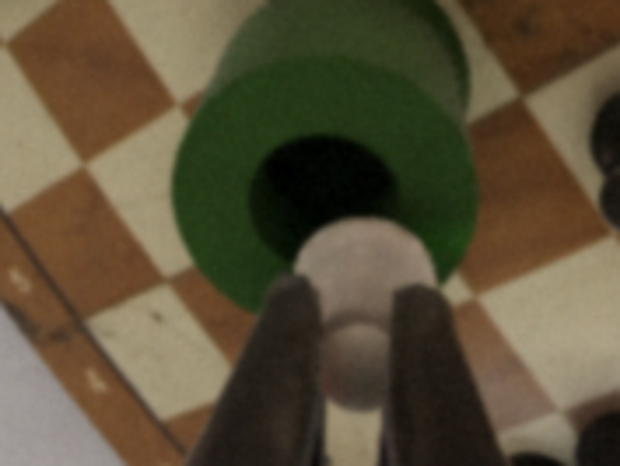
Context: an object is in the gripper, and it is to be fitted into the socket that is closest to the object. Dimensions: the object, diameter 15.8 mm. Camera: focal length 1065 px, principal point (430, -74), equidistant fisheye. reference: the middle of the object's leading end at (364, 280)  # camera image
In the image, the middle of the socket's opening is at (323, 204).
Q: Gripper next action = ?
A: Tilt the object's rear end 4 deg away from the camera, pivoting on its leading end. Move the object 5.0 mm left and 8.5 mm toward the camera. Then slide it straight in.
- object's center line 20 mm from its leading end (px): (359, 370)
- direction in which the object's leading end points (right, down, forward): [-0.04, -0.12, 0.99]
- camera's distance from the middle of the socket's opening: 11.7 cm
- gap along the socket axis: 1.0 mm
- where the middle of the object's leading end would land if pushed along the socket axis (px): (364, 275)
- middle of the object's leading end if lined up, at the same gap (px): (323, 208)
